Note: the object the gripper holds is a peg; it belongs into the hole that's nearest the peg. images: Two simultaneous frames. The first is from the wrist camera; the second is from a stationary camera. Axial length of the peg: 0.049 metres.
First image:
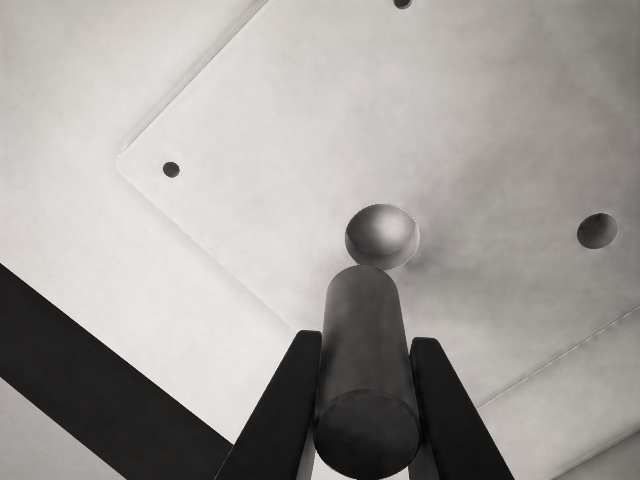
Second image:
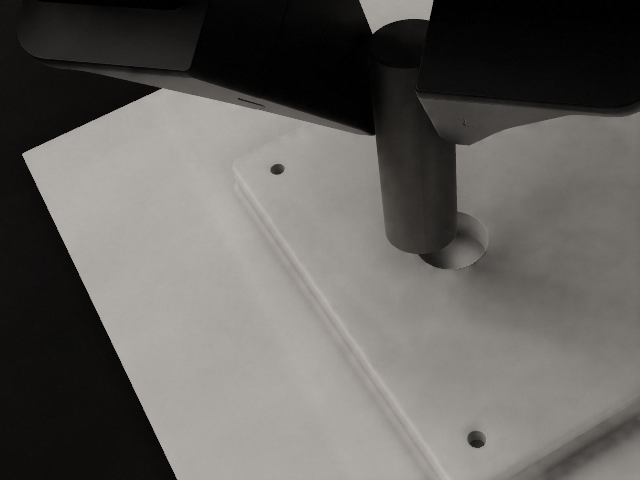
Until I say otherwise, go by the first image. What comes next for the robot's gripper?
Tilt the peg's back end 7° away from the viewer, pivoting on its leading end. Shift the peg 5.6 mm to the right and 7.7 mm toward the viewer. Then guide it straight in.
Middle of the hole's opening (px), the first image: [382, 238]
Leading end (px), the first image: [362, 297]
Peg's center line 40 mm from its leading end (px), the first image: [365, 402]
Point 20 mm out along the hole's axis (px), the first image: [387, 281]
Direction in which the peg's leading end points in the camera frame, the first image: [0.05, -0.33, 0.94]
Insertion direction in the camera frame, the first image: [0.04, -0.44, 0.90]
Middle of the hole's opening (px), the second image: [450, 239]
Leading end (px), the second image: [421, 229]
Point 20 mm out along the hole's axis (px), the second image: [447, 183]
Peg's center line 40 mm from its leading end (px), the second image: [412, 81]
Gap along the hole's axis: 13.2 mm
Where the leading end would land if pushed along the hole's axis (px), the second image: [424, 264]
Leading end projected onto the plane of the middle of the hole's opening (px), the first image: [360, 269]
